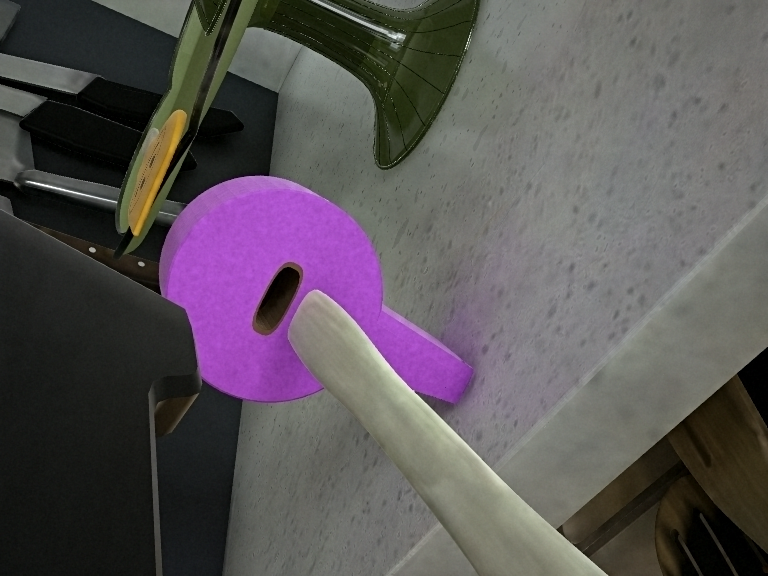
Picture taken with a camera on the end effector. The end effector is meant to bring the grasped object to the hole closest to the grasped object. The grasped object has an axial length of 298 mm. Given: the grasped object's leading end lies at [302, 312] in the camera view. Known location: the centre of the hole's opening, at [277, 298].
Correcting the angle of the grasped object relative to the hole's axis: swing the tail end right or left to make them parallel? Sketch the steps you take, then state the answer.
Leading end at [302, 312]
50 mm back along its center line: [348, 367]
If it were straight, that would be at [338, 358]
The difference has a component of 10.0 px right
At about 3.71 px/mm, that's 10.0 / 3.71 = 2.7 mm
Its tail end leans asin(2.7 / 50) = 3° that way, so its leading end points left
=> left

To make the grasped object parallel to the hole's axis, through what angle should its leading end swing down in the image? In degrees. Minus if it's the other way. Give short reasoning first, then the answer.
Leading end at [302, 312]
50 mm back along its center line: [348, 367]
If it were straight, that would be at [338, 358]
The difference has a component of 10.1 px down in the image
At about 3.63 px/mm, that's 10.1 / 3.63 = 2.8 mm
Its tail end leans asin(2.8 / 50) = 3° that way, so its leading end points up in the image
=> 3

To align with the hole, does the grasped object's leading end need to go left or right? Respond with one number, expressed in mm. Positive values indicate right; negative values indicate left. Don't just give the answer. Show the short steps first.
Leading end at [302, 312], hole at [277, 298]
Gap along the axis ≈ 18.9 mm
Pushed straight in, it lands at [291, 298]
Its miss has a component of 13.6 px right
Scale that way ≈ 2.99 px/mm
Offset = 13.6 / 2.99 = 4.5 mm
=> -4.5
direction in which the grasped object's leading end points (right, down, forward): [-0.33, -0.27, 0.91]
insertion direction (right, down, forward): [-0.27, -0.22, 0.94]
